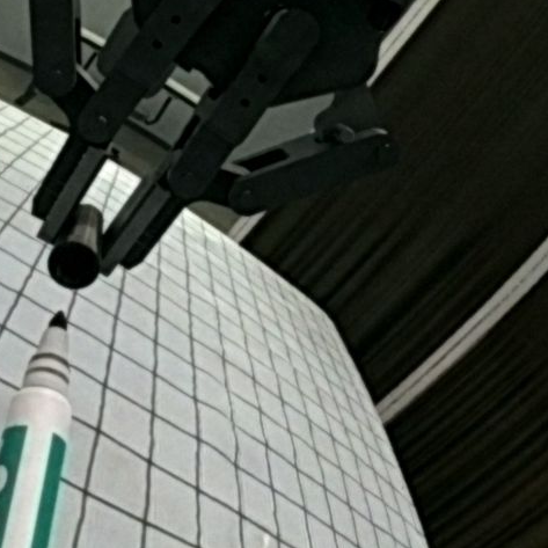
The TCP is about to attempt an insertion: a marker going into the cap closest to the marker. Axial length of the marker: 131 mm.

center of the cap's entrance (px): (73, 266)
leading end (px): (61, 311)
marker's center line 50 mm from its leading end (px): (26, 474)
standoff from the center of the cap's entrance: 15.8 mm
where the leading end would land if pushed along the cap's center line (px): (67, 287)
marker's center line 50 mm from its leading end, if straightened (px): (31, 427)
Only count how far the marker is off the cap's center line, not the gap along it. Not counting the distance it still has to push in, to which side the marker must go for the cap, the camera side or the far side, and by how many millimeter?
To the camera side, 7.4 mm.
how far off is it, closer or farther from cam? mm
farther, 7.4 mm
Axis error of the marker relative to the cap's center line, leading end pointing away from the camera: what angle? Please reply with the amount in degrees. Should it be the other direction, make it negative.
-22
